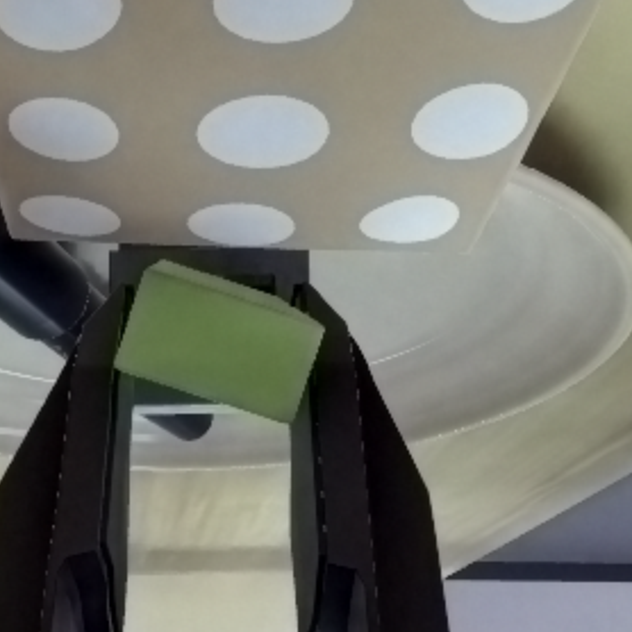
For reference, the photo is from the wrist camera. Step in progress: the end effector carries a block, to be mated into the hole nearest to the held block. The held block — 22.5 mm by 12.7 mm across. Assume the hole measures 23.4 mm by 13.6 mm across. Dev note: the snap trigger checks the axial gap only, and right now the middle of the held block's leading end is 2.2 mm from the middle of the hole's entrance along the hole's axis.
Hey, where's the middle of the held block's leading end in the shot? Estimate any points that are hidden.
(209, 311)

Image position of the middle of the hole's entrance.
(212, 311)

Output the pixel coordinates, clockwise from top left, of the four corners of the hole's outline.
(147, 276), (275, 273), (277, 347), (148, 350)

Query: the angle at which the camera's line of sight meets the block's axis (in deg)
3°

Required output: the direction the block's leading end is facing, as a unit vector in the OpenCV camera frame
[0.01, -0.14, 0.99]

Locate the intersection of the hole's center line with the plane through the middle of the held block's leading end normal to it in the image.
(212, 309)

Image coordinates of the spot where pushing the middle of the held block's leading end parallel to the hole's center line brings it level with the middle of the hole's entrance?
(209, 313)

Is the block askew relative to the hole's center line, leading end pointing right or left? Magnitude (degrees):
left, 1°

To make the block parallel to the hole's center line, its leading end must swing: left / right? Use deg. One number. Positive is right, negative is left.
1

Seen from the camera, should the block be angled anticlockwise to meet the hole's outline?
Yes

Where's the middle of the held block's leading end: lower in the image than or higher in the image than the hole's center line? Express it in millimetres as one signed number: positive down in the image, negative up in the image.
0.3

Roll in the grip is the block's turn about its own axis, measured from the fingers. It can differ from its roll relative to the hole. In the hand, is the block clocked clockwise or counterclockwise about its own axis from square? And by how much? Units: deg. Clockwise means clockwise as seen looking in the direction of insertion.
clockwise, 19°

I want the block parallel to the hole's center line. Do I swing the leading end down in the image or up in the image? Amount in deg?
down, 12°
